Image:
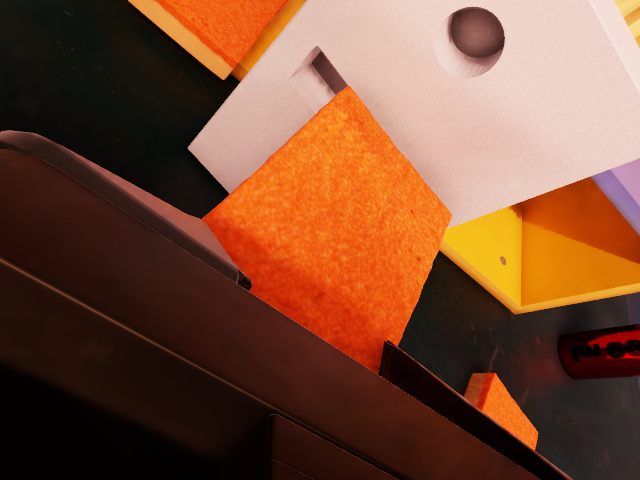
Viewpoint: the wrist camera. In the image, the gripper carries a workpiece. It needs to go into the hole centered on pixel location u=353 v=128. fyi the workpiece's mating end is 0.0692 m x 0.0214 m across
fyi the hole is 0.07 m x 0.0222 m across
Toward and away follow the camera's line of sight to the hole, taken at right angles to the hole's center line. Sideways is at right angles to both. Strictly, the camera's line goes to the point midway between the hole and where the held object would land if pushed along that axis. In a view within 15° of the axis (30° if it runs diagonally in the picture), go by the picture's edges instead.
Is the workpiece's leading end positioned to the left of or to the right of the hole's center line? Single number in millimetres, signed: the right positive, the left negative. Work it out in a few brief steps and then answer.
Leading end at (386, 164), hole at (353, 128)
Gap along the axis ≈ 9.2 mm
Pushed straight in, it lands at (394, 153)
Its miss has a component of 48.0 px to the right
Scale that way ≈ 2.31 px/mm
Offset = 48.0 / 2.31 = 20.8 mm
Answer: 20.8
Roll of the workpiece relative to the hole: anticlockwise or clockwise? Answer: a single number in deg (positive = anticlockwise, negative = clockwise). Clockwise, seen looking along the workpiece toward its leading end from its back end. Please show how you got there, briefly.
Across its leading end, its midline runs from (334, 99) to (434, 224)
Matched to the hole, that would run from (335, 98) to (433, 224)
So it's rolled about 1° anticlockwise
Answer: 1
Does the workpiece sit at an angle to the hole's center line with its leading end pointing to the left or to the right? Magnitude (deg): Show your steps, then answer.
Leading end at (386, 164)
50 mm back along its center line: (335, 237)
If it were straight, that would be at (334, 239)
The difference has a component of 0.0 px to the right
At about 2.94 px/mm, that's 0.0 / 2.94 = 0.0 mm
Its back end leans asin(0.0 / 50) = 0° that way
Answer: 0°
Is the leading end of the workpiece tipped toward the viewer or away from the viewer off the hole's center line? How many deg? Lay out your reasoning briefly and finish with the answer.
If it were straight, the workpiece would be seen about 37° from end-on
It's seen about 36° from end-on
Its back end leans 37 - 36 = 1° toward the viewer, so its leading end points away from the viewer
Answer: Away, 1°
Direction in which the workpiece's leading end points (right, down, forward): [0.46, -0.62, 0.64]
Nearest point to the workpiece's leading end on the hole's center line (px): (344, 138)
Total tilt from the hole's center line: 1°
